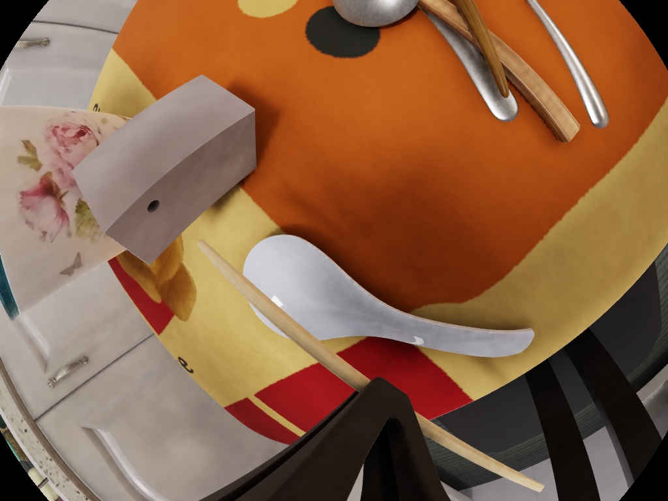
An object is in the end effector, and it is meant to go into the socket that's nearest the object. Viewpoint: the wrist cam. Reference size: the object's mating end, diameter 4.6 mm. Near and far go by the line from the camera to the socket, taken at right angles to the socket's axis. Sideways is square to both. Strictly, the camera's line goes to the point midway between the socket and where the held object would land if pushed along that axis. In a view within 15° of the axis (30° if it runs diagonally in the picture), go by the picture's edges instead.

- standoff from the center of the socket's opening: 21.7 mm
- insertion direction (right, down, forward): [-0.76, -0.65, 0.04]
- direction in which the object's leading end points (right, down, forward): [-0.76, -0.65, 0.04]
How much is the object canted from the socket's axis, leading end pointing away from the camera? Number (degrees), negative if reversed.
0
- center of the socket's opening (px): (153, 206)
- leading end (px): (199, 241)
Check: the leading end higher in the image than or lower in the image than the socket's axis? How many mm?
3.7 mm higher
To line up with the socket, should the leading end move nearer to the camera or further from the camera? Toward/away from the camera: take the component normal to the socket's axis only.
nearer
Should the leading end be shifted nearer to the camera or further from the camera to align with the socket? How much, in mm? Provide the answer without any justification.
2.4 mm nearer
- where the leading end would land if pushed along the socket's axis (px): (163, 202)
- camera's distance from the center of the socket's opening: 9.7 cm
